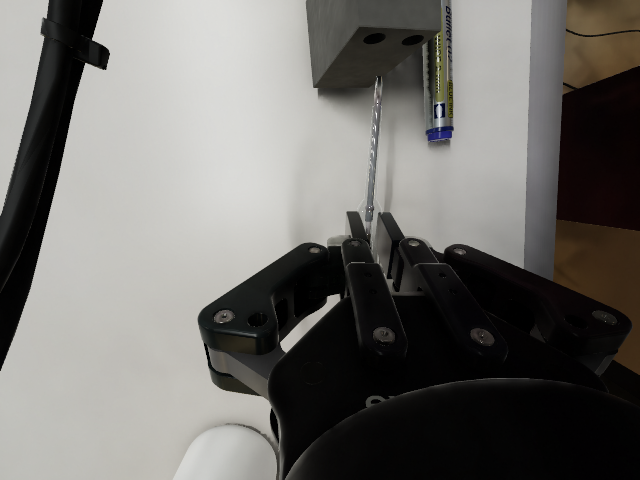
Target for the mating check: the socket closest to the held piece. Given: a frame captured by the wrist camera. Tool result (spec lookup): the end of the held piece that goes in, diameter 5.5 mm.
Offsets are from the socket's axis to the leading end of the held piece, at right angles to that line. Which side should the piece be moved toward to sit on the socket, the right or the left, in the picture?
left
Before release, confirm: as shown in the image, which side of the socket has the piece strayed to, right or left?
Right
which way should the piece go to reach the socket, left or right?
left
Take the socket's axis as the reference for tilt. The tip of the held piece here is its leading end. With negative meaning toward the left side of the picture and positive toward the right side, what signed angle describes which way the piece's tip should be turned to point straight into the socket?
-8°
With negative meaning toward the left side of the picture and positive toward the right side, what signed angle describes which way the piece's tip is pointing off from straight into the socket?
+8°
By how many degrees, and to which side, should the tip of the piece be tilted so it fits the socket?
8° to the left
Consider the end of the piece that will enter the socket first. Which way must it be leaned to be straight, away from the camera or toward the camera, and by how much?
Away from the camera, 4°
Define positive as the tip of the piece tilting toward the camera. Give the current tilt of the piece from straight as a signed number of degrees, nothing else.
4
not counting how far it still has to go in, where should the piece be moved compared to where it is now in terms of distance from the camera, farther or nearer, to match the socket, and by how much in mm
nearer, 2 mm
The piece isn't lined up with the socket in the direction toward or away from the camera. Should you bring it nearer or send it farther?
Nearer
